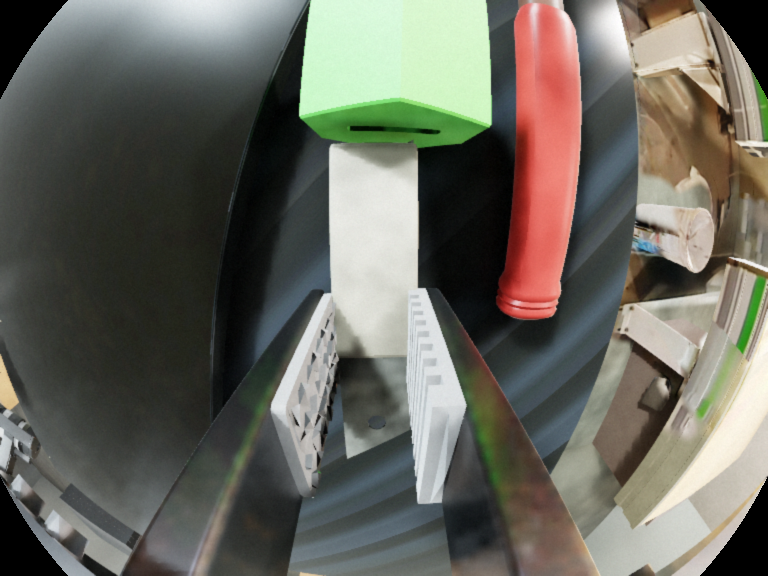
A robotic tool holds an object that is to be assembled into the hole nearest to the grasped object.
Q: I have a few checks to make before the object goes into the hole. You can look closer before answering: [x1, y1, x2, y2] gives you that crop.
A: [230, 40, 600, 410]
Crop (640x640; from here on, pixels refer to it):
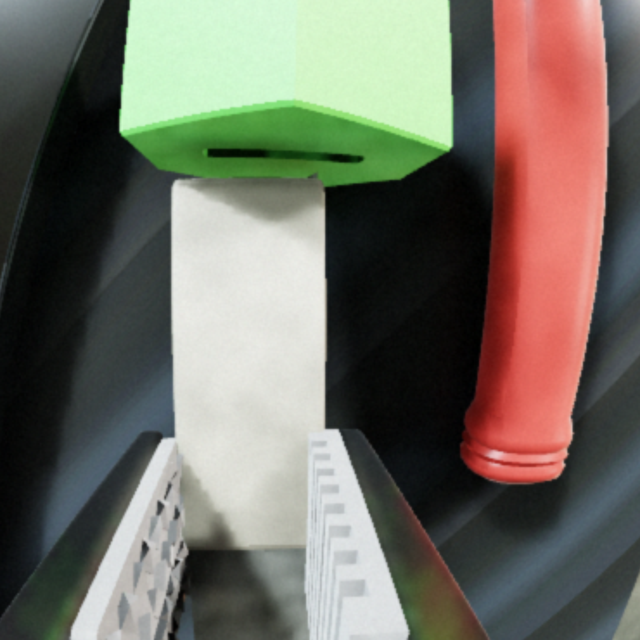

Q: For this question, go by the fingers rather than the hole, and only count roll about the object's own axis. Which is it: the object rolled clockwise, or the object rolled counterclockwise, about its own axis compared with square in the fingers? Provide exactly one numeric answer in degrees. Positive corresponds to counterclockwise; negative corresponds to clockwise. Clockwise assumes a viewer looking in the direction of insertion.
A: -2

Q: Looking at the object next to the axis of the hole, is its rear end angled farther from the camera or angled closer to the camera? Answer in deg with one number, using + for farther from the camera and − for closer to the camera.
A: -7

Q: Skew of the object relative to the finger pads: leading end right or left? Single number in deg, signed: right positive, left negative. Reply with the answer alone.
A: 1

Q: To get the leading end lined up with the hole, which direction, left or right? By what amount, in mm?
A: 4 mm right

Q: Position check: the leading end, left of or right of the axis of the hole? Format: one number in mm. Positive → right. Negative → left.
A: -4

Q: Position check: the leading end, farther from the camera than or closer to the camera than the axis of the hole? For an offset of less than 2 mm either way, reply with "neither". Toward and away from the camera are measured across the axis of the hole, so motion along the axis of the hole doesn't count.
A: closer

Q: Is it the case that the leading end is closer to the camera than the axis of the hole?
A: yes

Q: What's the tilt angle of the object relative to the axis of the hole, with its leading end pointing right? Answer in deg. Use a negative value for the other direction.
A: -1
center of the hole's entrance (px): (283, 154)
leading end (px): (251, 169)
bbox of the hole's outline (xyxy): [201, 148, 366, 164]
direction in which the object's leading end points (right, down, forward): [0.02, -0.98, -0.19]
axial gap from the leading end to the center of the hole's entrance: 4 mm
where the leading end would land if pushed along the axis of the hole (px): (252, 143)
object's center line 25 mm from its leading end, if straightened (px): (245, 355)
